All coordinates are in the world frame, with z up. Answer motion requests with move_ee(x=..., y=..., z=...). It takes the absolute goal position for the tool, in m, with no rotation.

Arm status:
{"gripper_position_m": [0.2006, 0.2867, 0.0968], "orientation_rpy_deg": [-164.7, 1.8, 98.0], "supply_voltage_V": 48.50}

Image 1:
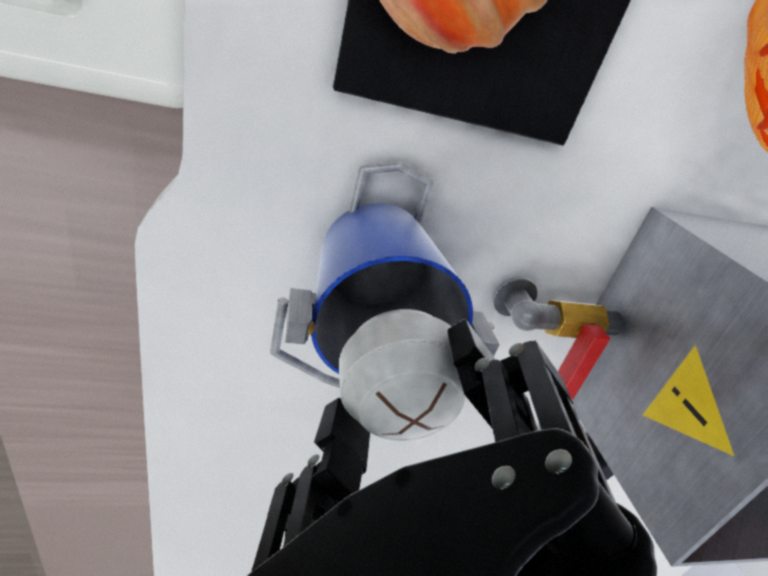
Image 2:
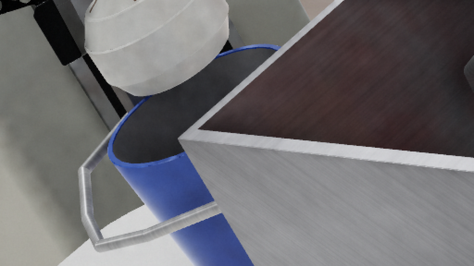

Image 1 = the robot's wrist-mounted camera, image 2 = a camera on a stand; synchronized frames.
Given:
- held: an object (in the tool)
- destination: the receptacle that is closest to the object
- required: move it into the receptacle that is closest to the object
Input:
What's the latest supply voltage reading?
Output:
48.50 V

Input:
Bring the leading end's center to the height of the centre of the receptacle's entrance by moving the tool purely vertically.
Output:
move_ee(x=0.2006, y=0.2867, z=0.0824)

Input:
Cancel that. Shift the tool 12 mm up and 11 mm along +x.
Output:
move_ee(x=0.2116, y=0.2867, z=0.1088)
